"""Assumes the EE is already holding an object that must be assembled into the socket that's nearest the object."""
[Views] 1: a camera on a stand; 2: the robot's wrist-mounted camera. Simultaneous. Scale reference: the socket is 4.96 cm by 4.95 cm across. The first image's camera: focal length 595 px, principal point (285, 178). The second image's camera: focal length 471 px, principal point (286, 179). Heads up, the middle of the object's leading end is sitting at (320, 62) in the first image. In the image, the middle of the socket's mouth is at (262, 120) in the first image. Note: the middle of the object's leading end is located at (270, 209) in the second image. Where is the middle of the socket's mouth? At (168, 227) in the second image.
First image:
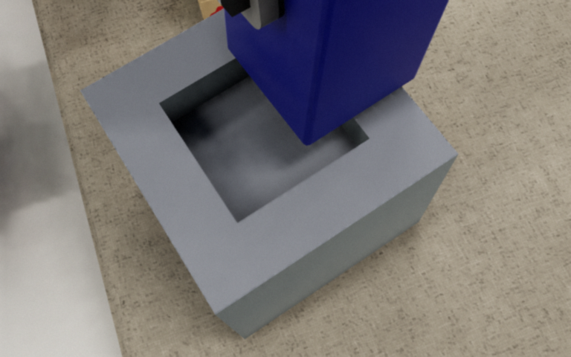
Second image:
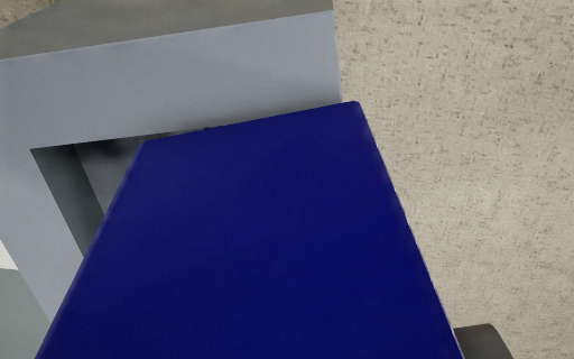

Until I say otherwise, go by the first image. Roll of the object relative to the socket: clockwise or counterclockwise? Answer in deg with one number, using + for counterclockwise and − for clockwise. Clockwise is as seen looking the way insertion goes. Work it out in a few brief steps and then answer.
Across its leading end, its midline runs from (264, 96) to (373, 30)
Matched to the socket, that would run from (262, 94) to (375, 32)
So it's rolled about 2° counterclockwise
Answer: 2

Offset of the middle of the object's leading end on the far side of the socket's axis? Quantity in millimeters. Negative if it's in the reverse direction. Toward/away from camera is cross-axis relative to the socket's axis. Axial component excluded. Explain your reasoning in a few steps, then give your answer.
The first image: leading end at (320, 62), socket at (262, 120)
The second image: leading end at (270, 209), socket at (168, 227)
Let g be the gap along the axis, d the offset away from the first image's camera, and s the offset to the right in the first image
s ≈ 20.3 mm
In the first image it looks 15.0 mm out along the axis: 0.44 g + 0.89 d - 0.11 s = 15.0
In the second image it looks -11.6 mm out along the axis: 0.66 g - 0.75 d - 0.06 s = -11.6
Solving: g = 4.0 mm, d = 17.4 mm
Answer: 17.4

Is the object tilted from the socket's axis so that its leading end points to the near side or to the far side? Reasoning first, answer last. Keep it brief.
If it were straight, the object would be seen about 31° from end-on
It's seen about 33° from end-on
Its tail end leans 33 - 31 = 2° to the far side, so its leading end points to the near side
Answer: Near side
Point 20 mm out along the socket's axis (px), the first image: (256, 90)
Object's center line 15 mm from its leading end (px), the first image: (325, 34)
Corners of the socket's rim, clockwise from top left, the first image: (158, 103), (284, 29), (370, 138), (237, 224)
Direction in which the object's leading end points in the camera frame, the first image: [-0.03, 0.37, 0.93]
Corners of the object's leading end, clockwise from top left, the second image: (137, 140), (360, 97), (380, 266), (202, 295)
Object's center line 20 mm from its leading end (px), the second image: (271, 273)
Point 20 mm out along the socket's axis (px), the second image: (142, 287)
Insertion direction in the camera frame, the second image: [0.05, -0.53, 0.84]
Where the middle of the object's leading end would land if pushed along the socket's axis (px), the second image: (272, 199)
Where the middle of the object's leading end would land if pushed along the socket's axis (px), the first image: (320, 68)
